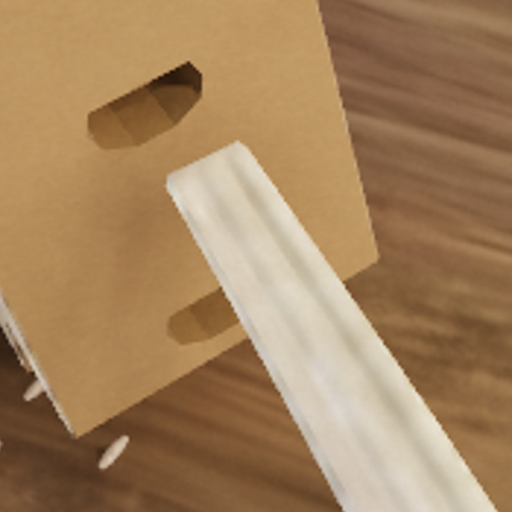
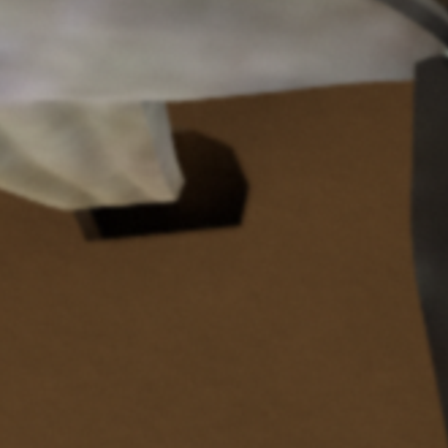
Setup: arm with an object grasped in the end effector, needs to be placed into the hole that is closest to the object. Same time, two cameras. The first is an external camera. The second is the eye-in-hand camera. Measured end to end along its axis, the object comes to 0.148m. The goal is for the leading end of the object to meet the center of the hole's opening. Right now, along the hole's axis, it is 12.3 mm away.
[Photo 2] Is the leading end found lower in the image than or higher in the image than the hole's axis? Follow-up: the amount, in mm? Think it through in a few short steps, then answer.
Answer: Leading end at (121,184), hole at (157,180)
Gap along the axis ≈ 12.3 mm
Pushed straight in, it lands at (138,186)
Its miss has a component of 5.9 px down in the image
Scale that way ≈ 11.84 px/mm
Offset = 5.9 / 11.84 = 0.5 mm
Answer: 0.5 mm lower
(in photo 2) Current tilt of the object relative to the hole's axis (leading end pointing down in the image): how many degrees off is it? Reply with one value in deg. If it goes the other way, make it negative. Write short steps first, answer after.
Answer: Leading end at (121,184)
50 mm back along its center line: (64,144)
If it were straight, that would be at (21,170)
The difference has a component of 25.6 px up in the image
At about 16.57 px/mm, that's 25.6 / 16.57 = 1.5 mm
Its rear end leans asin(1.5 / 50) = 2° that way, so its leading end points down in the image
Answer: 2
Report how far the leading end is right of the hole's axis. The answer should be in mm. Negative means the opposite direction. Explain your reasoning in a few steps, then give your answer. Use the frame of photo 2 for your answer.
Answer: Leading end at (121,184), hole at (157,180)
Gap along the axis ≈ 12.3 mm
Pushed straight in, it lands at (138,186)
Its miss has a component of 19.2 px left
Scale that way ≈ 11.77 px/mm
Offset = 19.2 / 11.77 = 1.6 mm
Answer: -1.6
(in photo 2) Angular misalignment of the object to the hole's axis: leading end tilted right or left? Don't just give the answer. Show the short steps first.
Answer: Leading end at (121,184)
50 mm back along its center line: (64,144)
If it were straight, that would be at (21,170)
The difference has a component of 43.3 px right
At about 16.43 px/mm, that's 43.3 / 16.43 = 2.6 mm
Its rear end leans asin(2.6 / 50) = 3° that way, so its leading end points left
Answer: left
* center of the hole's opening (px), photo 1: (147,112)
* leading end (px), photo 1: (206,166)
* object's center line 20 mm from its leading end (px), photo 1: (281,287)
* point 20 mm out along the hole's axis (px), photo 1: (225,217)
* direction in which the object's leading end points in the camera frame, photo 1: [-0.52, -0.60, 0.61]
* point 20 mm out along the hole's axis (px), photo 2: (130,176)
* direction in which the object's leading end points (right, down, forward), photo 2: [0.03, 0.04, 1.00]
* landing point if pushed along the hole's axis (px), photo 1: (159,103)
